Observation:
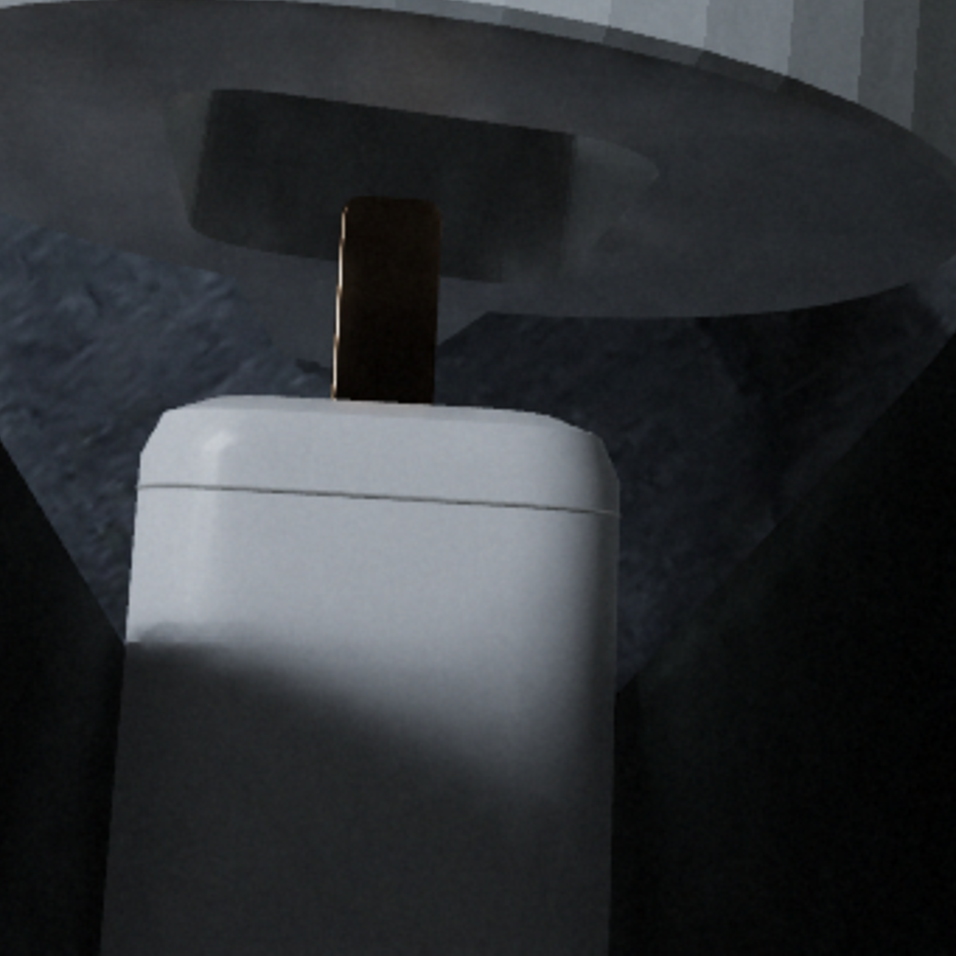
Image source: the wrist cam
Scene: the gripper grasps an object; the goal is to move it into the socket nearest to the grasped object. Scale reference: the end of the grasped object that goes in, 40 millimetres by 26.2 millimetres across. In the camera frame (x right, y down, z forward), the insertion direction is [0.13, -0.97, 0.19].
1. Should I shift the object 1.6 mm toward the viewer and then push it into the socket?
No. That move goes the wrong way. Swing the object's tail end 4° to the left, pivoting on its leading end. Roll it 3° clockwise, as seen from its tail end. Shift the object 1.6 mm away from the viewer. Then push it straight in.

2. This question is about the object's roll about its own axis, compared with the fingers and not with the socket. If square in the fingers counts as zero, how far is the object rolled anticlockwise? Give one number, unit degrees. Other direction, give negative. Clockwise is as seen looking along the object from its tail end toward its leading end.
0

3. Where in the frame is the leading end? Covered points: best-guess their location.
(390, 222)

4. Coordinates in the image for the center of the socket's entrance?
(389, 204)

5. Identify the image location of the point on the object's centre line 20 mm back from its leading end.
(374, 530)

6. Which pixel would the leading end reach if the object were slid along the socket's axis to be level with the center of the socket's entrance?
(393, 199)

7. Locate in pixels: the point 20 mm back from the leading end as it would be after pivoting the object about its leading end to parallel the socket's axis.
(350, 527)
